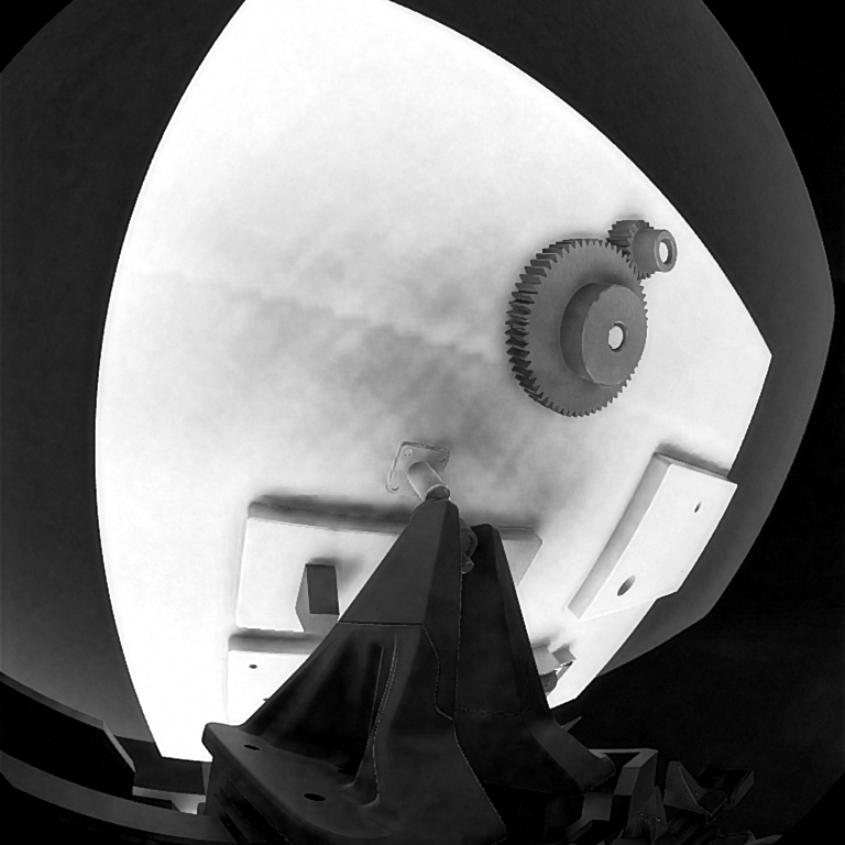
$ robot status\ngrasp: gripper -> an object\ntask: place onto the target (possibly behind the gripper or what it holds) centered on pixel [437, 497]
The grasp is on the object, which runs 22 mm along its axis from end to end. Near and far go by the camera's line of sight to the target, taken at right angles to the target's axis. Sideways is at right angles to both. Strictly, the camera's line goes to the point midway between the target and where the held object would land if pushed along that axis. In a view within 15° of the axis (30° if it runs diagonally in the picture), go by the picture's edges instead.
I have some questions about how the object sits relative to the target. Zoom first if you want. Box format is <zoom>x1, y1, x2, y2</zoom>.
<zoom>380, 470, 500, 590</zoom>
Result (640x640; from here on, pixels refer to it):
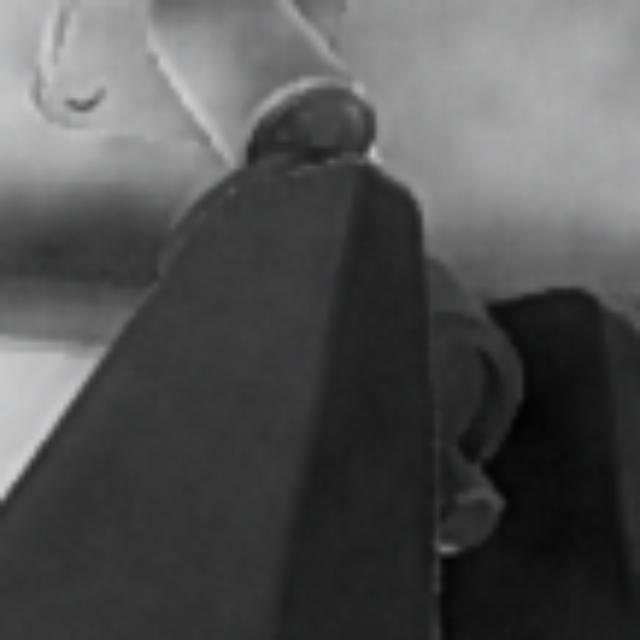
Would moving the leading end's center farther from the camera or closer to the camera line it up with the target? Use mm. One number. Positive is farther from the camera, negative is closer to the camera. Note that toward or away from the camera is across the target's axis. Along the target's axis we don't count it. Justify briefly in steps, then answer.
Leading end at (280, 258), target at (310, 146)
Gap along the axis ≈ 3.1 mm
Pushed straight on, it lands at (258, 227)
Its miss has a component of 34.8 px farther from the camera
Scale that way ≈ 13.81 px/mm
Offset = 34.8 / 13.81 = 2.5 mm
Answer: -2.5
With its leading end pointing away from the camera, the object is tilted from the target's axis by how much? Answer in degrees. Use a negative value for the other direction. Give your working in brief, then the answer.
If it were straight, the object would be seen about 43° from end-on
It's seen about 43° from end-on
Its back end leans 43 - 43 = 0°
Answer: 0
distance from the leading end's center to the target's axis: 5.5 mm
